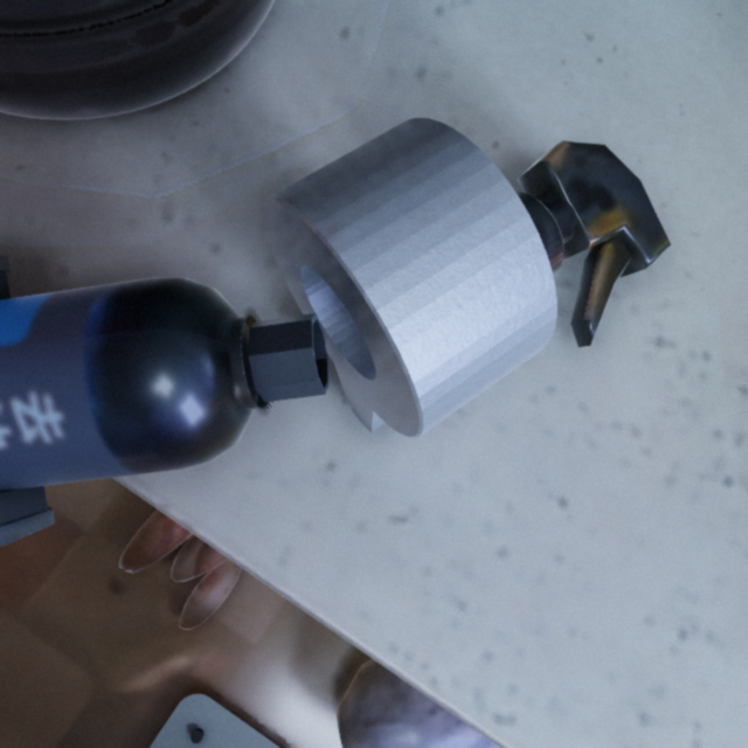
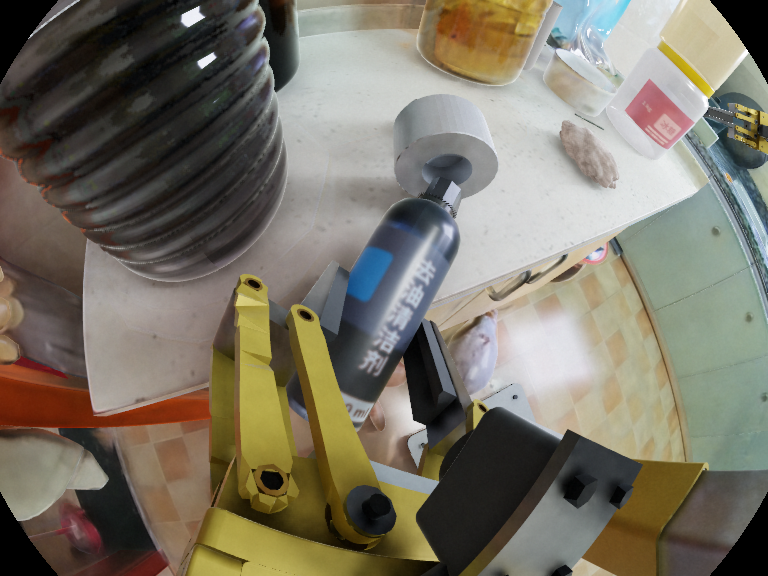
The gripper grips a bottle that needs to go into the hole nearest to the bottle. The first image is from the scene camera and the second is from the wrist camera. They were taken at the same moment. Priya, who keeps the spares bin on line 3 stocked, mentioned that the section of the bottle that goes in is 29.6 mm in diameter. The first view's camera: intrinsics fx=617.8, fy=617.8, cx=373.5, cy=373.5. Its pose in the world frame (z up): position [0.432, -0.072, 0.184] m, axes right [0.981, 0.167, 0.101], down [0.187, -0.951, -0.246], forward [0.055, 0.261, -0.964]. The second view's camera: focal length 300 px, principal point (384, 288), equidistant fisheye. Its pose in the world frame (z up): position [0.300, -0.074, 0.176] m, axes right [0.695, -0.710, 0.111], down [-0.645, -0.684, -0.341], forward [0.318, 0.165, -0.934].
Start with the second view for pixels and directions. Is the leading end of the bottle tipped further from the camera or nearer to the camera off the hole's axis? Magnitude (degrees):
Nearer, 1°

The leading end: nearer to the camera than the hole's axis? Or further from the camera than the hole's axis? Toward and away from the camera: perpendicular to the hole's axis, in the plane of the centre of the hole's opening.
Further

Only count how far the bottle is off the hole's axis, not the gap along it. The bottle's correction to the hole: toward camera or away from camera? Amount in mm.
Toward camera, 9.1 mm.

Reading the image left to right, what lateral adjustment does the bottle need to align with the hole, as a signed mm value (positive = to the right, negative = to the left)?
+1.9 mm
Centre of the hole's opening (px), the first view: (337, 324)
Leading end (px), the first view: (320, 353)
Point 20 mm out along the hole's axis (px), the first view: (266, 369)
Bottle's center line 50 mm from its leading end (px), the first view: (132, 378)
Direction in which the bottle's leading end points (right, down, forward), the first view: [0.99, -0.13, -0.09]
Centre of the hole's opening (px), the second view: (447, 171)
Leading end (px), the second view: (447, 187)
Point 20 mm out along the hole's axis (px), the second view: (451, 196)
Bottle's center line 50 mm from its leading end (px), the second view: (410, 252)
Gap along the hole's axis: 5.8 mm
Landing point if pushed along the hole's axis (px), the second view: (445, 180)
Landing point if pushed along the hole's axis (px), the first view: (339, 341)
